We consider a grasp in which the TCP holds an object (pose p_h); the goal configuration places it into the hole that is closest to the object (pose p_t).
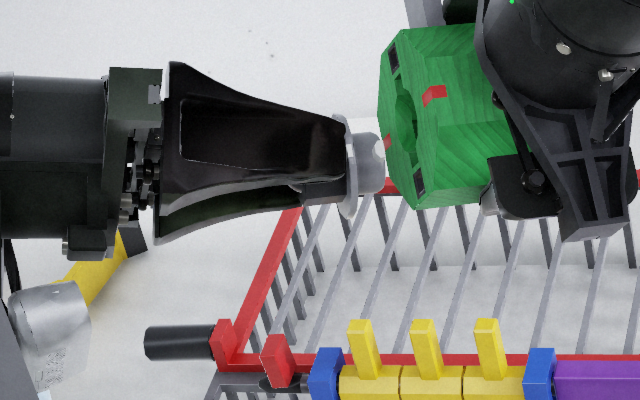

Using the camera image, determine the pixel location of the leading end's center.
(379, 161)
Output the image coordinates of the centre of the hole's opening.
(406, 120)
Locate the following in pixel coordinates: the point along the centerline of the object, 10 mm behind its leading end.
(354, 164)
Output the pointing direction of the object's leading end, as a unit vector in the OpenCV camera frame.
[0.98, -0.12, 0.18]
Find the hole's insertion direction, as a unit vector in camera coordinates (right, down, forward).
[0.95, -0.11, 0.29]
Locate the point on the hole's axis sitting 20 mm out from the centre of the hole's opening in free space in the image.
(358, 125)
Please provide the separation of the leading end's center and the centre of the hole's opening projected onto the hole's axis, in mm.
14.7
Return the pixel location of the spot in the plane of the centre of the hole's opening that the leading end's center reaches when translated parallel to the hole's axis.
(414, 157)
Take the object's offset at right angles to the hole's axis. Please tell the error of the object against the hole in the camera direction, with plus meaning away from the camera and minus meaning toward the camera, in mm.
-5.0 mm
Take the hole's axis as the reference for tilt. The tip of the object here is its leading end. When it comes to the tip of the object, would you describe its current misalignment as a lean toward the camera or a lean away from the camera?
Toward
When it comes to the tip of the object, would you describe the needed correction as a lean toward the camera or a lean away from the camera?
Away
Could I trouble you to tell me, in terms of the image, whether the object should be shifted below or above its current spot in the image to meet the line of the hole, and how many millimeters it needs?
Above, 14.9 mm
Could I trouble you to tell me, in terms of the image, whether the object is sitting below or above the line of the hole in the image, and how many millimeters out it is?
Below, 14.9 mm
